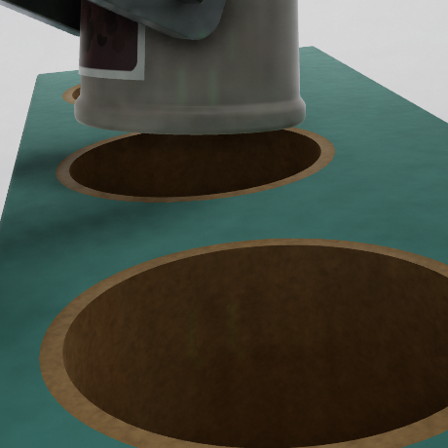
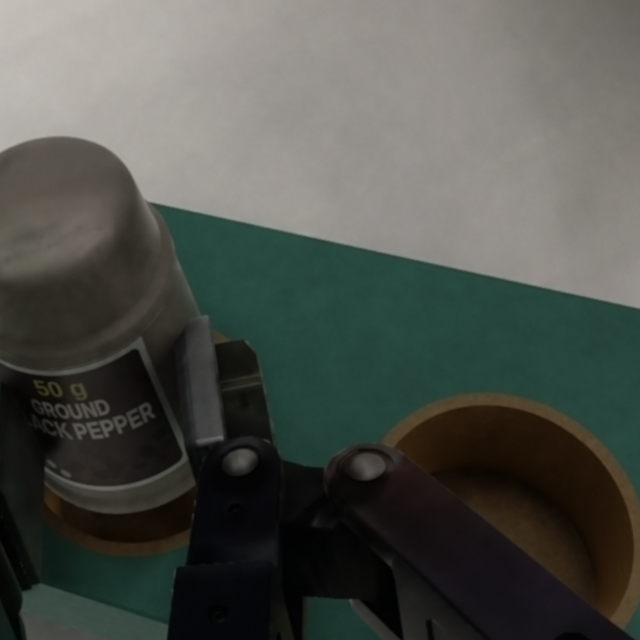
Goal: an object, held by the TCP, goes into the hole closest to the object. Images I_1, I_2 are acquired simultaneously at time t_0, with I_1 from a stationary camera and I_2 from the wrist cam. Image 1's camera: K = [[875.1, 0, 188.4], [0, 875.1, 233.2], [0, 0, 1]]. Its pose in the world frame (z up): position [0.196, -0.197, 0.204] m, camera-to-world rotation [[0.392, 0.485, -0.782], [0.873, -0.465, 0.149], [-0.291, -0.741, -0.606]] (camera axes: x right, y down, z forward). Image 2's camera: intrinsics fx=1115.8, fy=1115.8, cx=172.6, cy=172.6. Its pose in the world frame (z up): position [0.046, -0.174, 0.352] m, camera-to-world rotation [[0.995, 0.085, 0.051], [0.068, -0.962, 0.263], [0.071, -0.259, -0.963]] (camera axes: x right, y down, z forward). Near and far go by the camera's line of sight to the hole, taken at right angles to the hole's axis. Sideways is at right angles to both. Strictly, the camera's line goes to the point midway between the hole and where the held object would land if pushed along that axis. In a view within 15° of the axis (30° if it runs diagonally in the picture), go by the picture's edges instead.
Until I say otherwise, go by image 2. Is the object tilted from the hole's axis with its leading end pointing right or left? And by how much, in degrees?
right, 1°
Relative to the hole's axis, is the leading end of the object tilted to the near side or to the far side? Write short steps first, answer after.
If it were straight, the object would be seen about 24° from end-on
It's seen about 32° from end-on
Its rear end leans 32 - 24 = 8° to the far side, so its leading end points to the near side
Answer: near side
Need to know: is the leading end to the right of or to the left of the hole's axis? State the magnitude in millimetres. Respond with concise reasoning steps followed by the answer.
Leading end at (130, 413), hole at (137, 425)
Gap along the axis ≈ 6.9 mm
Pushed straight in, it lands at (135, 426)
Its miss has a component of 2.7 px left
Scale that way ≈ 4.78 px/mm
Offset = 2.7 / 4.78 = 0.6 mm
Answer: left, 0.6 mm
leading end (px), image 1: (189, 121)
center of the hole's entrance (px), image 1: (194, 156)
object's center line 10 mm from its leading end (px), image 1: (190, 68)
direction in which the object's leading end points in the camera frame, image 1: [-0.02, 0.97, 0.24]
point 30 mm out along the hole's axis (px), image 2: (114, 366)
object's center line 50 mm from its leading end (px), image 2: (68, 268)
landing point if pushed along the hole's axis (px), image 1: (192, 156)
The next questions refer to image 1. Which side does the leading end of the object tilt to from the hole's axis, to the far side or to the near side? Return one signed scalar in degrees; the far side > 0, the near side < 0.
-7
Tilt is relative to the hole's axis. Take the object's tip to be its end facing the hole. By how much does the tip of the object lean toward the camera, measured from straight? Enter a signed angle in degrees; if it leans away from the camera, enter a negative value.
7°
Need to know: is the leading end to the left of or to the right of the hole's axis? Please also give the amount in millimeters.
left, 0.3 mm
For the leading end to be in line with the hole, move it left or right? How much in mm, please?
right, 0.3 mm
